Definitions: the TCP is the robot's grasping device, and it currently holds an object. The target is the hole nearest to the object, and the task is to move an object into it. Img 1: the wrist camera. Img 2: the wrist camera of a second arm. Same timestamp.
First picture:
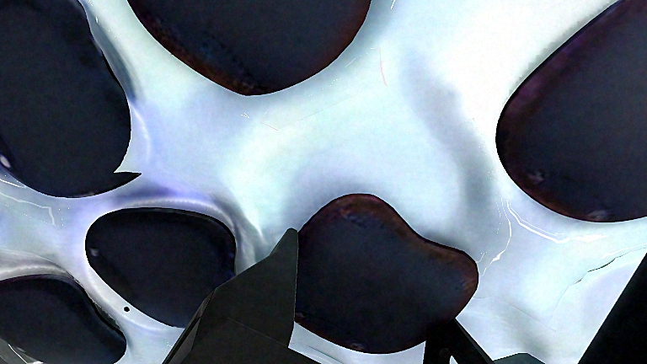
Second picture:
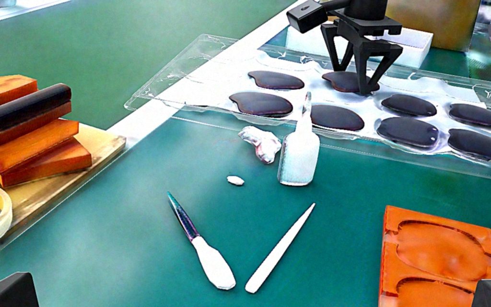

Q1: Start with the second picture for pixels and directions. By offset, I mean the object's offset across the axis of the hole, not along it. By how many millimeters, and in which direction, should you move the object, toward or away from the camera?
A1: 23.5 mm toward the camera

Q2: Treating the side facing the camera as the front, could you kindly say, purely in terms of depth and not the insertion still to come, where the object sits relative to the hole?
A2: Behind it

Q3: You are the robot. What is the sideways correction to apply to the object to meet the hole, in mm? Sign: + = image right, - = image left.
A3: -11.7 mm

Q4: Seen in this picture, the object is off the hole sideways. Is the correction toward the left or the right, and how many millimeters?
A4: Toward the left, 11.7 mm

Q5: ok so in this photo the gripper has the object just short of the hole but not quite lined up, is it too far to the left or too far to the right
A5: too far to the right
